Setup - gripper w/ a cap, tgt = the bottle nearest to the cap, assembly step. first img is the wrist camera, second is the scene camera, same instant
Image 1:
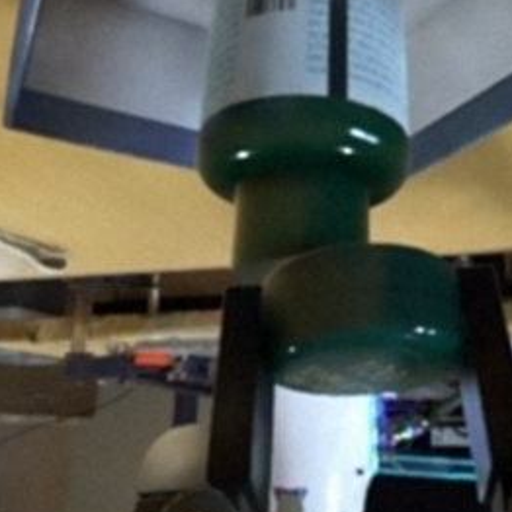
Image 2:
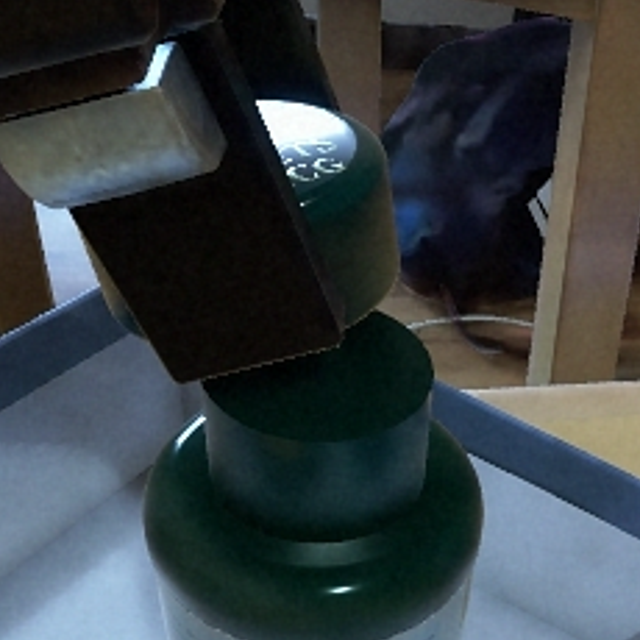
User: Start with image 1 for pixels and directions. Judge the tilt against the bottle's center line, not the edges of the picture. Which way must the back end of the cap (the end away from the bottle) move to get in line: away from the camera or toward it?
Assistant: Away from the camera
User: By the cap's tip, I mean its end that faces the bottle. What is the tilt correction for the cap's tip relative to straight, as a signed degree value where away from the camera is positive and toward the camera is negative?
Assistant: -10°
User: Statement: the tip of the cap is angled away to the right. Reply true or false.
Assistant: false
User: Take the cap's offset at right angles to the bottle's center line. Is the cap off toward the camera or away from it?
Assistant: toward
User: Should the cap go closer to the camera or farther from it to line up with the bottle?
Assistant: Farther
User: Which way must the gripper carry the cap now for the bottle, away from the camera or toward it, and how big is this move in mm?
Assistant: Away from the camera, 9.9 mm.
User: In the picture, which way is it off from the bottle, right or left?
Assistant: right
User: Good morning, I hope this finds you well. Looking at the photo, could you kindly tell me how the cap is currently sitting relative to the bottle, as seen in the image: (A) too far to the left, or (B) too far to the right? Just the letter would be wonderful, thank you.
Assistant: B
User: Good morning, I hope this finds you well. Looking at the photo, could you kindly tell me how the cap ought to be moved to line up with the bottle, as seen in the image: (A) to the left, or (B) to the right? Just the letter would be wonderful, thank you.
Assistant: A
